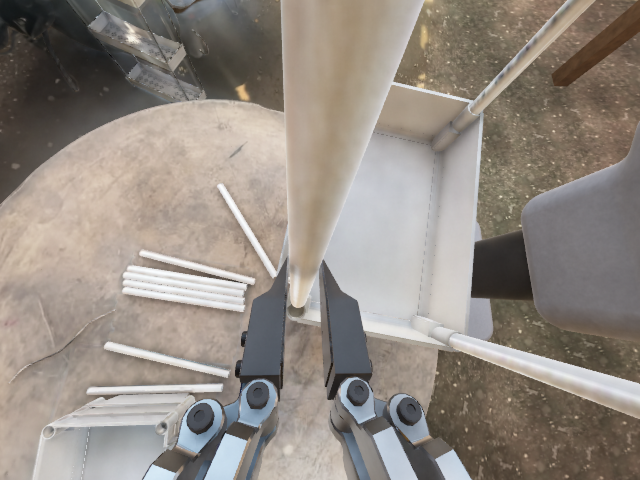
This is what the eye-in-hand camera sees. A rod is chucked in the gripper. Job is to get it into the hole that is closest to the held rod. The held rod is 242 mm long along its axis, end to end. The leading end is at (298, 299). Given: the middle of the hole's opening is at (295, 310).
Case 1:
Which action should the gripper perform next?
Swing the rod's tail end 10.1 degrees toward the bottom of the picture, pivoting on its leading end. Shift the rod 2.2 mm to the left and 9.7 mm toward the bottom of the picture. Then guide it straight in.
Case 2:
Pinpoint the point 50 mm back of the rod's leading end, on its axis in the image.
(300, 290)
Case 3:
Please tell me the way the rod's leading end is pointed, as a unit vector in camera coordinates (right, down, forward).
[-0.10, 0.36, 0.93]
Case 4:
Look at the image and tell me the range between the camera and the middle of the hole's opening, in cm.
24.2 cm
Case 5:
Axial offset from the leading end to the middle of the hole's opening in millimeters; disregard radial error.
Hard to tell from nearly end-on: roughly 0 to 15 mm. A side view would help.
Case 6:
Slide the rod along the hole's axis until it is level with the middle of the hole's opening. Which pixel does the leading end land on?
(298, 299)
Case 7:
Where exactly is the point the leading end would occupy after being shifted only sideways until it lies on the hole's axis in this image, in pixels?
(295, 310)
